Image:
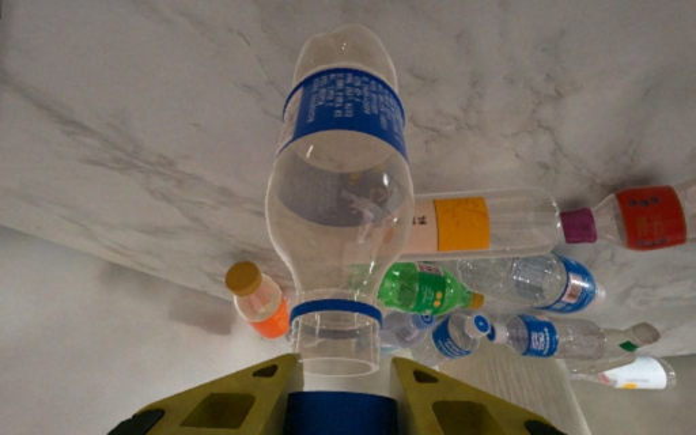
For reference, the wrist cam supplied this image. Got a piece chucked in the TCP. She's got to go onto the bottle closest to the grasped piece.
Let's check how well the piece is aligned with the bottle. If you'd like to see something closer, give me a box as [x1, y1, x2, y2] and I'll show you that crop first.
[220, 245, 410, 435]
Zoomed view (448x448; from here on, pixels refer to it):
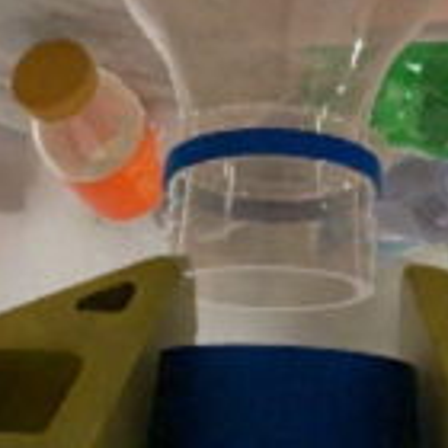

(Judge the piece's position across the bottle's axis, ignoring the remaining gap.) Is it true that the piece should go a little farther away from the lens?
Yes

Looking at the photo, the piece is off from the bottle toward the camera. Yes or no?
Yes
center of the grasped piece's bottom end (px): (282, 364)
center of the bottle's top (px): (268, 292)
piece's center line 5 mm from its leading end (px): (279, 422)
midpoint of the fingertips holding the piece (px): (286, 299)
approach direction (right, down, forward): [0.03, -0.80, 0.60]
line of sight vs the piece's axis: 84°
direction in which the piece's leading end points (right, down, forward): [0.04, -0.79, 0.61]
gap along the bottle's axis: 7.8 mm
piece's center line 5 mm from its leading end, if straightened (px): (280, 422)
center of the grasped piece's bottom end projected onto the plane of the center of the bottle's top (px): (285, 284)
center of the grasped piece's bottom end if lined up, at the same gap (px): (264, 369)
